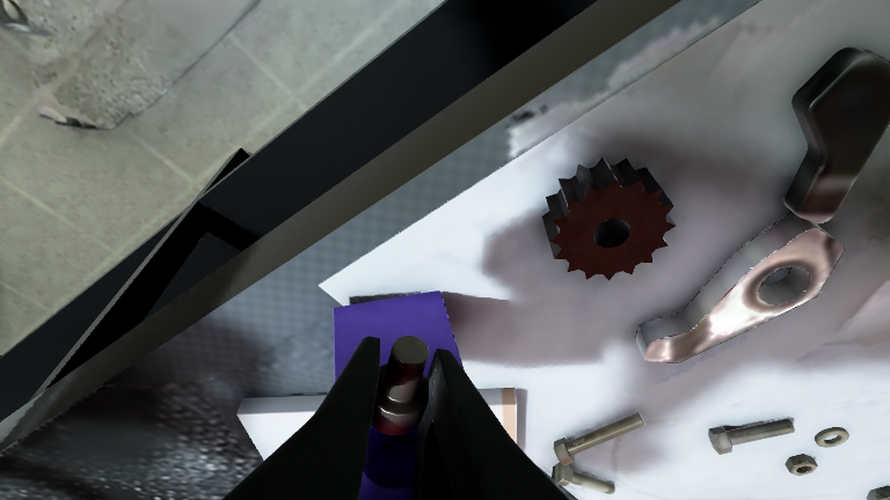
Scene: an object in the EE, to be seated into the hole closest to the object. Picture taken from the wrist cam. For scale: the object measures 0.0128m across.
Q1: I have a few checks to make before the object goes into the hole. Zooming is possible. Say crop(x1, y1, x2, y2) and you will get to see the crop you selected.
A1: crop(310, 250, 560, 500)
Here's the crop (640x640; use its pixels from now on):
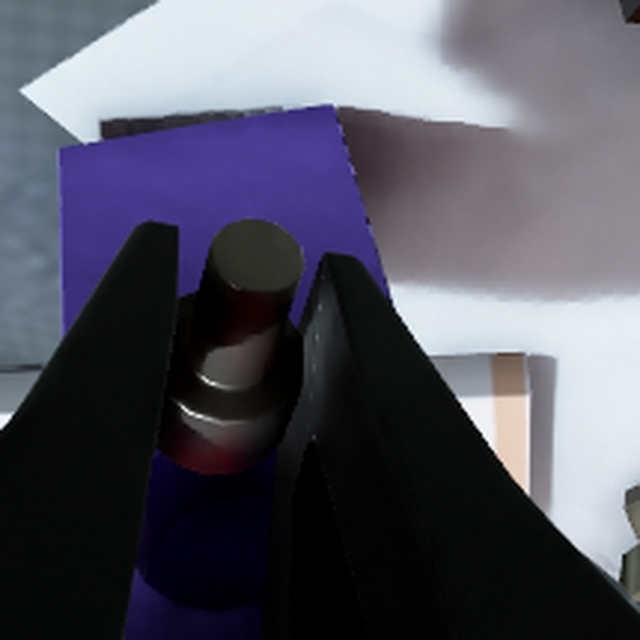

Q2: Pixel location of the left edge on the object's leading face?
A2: (134,411)

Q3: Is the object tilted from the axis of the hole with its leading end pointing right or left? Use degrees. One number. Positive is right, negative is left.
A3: -15

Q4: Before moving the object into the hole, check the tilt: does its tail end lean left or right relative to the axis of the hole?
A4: Right

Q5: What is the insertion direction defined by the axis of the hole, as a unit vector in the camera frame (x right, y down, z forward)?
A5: [0.04, 0.80, 0.59]

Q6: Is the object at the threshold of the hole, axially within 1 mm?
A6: No

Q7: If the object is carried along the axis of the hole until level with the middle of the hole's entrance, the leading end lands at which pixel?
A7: (227,492)

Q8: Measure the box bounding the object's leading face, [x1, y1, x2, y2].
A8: [134, 340, 289, 477]

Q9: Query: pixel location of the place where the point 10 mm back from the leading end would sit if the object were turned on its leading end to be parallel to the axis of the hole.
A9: (198,327)

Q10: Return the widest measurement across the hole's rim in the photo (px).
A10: 209

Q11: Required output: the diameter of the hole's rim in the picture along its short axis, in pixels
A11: 181

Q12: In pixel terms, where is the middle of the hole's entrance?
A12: (226,511)

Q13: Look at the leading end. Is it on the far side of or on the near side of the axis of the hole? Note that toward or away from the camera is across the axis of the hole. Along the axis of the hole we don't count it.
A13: Far side

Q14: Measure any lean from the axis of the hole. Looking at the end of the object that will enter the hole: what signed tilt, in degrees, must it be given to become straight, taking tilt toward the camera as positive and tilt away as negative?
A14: 5°

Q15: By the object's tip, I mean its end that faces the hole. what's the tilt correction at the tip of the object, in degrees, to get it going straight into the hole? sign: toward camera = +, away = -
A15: +5°

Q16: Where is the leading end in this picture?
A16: (212,405)

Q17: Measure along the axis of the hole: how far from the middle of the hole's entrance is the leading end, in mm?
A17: 12.7 mm

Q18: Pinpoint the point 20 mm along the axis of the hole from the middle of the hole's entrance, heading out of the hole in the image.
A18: (200,368)

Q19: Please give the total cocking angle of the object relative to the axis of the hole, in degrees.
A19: 16
